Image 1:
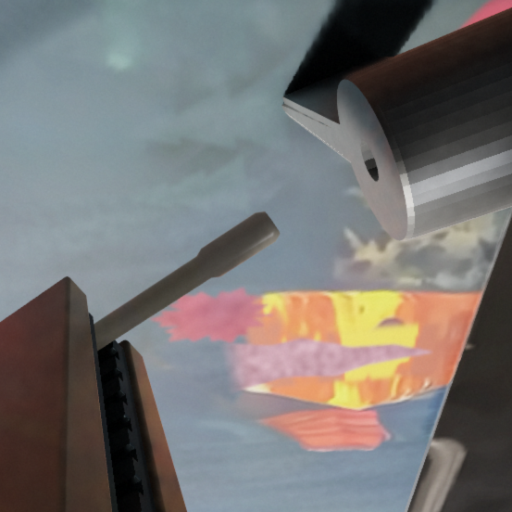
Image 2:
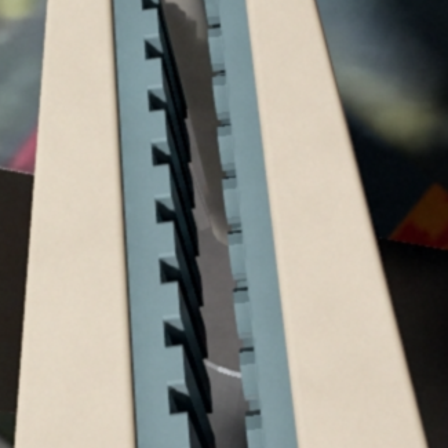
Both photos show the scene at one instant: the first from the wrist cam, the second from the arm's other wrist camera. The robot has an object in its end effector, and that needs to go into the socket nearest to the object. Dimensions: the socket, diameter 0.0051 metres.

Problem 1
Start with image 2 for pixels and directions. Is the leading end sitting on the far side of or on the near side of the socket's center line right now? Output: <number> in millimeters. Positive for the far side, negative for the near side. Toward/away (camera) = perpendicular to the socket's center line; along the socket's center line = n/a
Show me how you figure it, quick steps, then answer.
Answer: Image 2: leading end at (235, 230), socket at (255, 292)
Image 1: leading end at (272, 222), socket at (369, 161)
Let g be the gap along the axis, d the offset away from image 2's camera, and s the offset to the right in image 2
s ≈ -3.1 mm
In image 2 it looks 5.7 mm out along the axis: 0.54 g + 0.84 d + 0.02 s = 5.7
In image 1 it looks 12.2 mm out along the axis: 0.98 g + 0.16 d - 0.15 s = 12.2
Solving: g = 12.1 mm, d = -0.9 mm
Answer: -0.9
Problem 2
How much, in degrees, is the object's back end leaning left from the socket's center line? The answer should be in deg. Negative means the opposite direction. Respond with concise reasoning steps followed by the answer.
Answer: Leading end at (235, 230)
30 mm back along its center line: (200, 73)
If it were straight, that would be at (266, 24)
The difference has a component of 55.4 px left
At about 12.15 px/mm, that's 55.4 / 12.15 = 4.6 mm
Its back end leans asin(4.6 / 30) = 9° that way, so its leading end points right
Answer: 9
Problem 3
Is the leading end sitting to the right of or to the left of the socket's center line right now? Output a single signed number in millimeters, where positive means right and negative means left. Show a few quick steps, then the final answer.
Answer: Leading end at (235, 230), socket at (255, 292)
Gap along the axis ≈ 12.2 mm
Pushed straight in, it lands at (225, 296)
Its miss has a component of 29.4 px left
Scale that way ≈ 9.37 px/mm
Offset = 29.4 / 9.37 = 3.1 mm
Answer: -3.1
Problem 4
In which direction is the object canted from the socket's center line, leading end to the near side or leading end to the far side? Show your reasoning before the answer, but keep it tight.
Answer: Leading end at (235, 230)
30 mm back along its center line: (200, 73)
If it were straight, that would be at (266, 24)
The difference has a component of 51.6 px to the near side
At about 8.94 px/mm, that's 51.6 / 8.94 = 5.8 mm
Its back end leans asin(5.8 / 30) = 11° that way, so its leading end points to the far side
Answer: far side
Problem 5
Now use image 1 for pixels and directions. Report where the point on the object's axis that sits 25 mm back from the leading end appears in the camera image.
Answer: (110, 327)
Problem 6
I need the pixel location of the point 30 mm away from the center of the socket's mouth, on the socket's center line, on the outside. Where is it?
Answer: (130, 249)
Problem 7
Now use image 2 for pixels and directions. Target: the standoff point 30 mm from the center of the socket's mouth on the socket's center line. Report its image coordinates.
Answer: (287, 114)
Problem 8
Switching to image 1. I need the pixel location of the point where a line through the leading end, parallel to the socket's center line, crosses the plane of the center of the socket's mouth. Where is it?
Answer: (375, 185)
